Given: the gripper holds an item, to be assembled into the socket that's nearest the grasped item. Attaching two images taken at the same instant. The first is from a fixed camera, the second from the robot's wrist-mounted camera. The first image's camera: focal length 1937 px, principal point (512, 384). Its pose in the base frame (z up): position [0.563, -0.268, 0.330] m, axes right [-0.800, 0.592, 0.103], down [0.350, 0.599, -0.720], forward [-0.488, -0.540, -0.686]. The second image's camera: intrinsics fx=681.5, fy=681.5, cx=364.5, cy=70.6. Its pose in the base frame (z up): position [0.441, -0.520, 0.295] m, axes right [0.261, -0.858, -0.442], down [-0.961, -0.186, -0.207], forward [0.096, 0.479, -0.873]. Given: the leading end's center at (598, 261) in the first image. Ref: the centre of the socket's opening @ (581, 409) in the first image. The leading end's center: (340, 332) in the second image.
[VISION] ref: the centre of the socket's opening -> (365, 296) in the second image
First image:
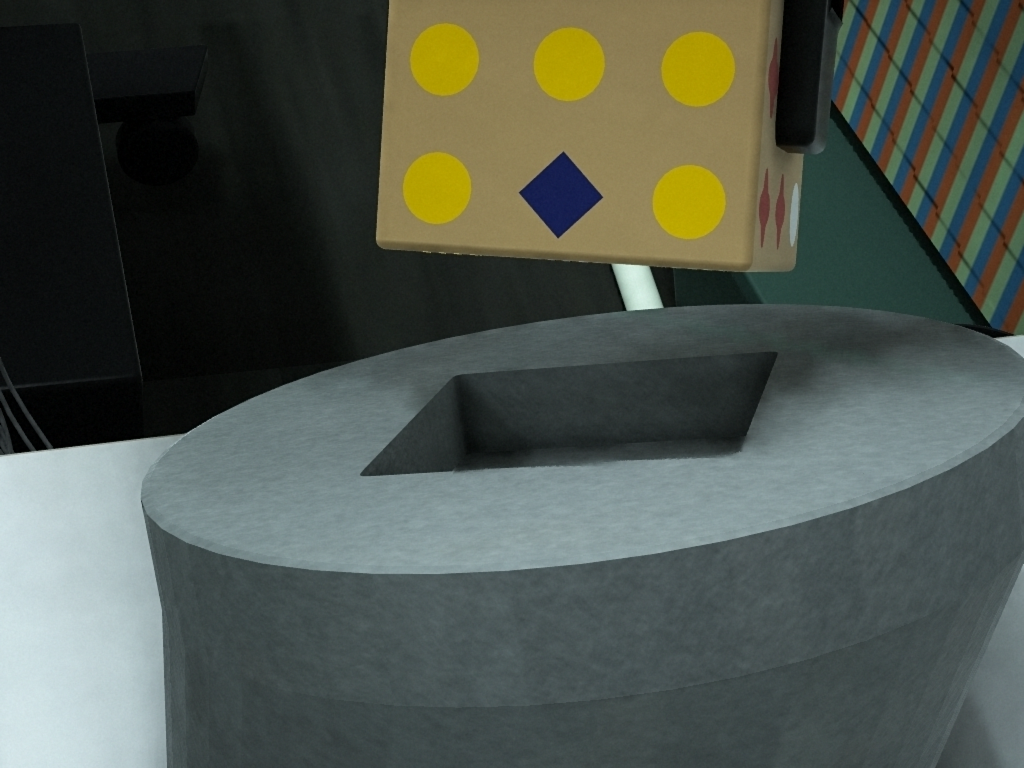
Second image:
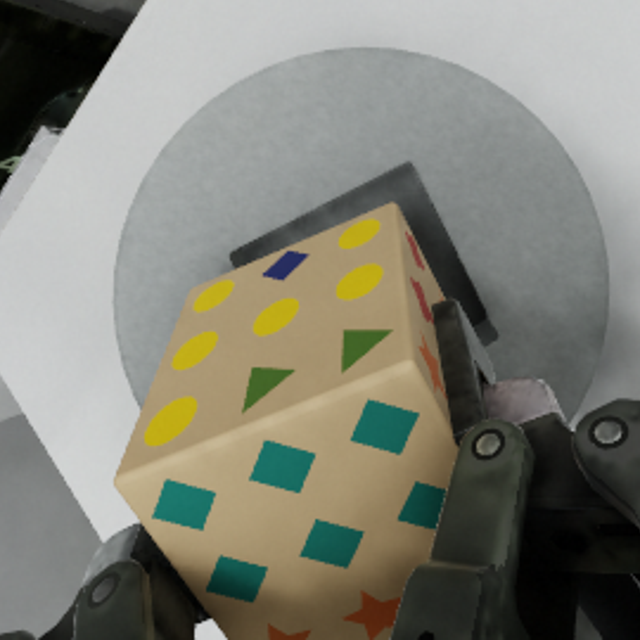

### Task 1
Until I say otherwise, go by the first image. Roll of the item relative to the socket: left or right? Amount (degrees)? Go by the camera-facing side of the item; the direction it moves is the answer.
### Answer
1° left
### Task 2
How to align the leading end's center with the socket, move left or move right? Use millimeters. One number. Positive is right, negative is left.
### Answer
-5.9
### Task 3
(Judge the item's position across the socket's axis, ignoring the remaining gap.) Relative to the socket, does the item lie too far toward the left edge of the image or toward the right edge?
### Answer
It lies too far toward the right edge.
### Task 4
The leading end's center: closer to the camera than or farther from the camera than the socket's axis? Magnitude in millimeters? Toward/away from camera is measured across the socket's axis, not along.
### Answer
4.9 mm closer
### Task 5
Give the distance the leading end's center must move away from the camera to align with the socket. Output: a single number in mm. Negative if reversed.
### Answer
4.9
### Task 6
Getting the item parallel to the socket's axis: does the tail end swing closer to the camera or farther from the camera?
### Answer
closer
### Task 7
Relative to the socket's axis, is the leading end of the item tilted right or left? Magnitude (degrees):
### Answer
11° left
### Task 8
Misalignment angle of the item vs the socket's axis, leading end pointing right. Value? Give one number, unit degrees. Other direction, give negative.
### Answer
-11
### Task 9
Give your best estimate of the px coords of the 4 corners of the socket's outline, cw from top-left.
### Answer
(454, 374), (779, 350), (739, 453), (356, 477)
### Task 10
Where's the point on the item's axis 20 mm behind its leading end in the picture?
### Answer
(606, 138)
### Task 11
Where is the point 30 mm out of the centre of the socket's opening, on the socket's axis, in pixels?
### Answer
(558, 235)
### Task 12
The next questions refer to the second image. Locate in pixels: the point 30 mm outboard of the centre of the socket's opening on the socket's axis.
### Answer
(370, 338)
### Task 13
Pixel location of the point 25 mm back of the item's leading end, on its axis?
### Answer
(337, 405)
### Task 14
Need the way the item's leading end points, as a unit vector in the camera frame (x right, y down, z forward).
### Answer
[-0.01, -0.28, 0.96]
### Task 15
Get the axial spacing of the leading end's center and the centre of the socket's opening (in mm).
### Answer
25.8
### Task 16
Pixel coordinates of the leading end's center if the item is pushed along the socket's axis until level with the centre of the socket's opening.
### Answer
(339, 297)
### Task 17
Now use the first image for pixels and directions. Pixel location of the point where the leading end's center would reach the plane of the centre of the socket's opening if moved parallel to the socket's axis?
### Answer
(617, 413)
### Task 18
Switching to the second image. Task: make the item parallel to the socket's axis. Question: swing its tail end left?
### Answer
no
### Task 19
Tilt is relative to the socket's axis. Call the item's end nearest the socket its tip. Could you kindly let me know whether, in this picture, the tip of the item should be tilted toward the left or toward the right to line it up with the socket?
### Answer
The tip should be tilted toward the left.
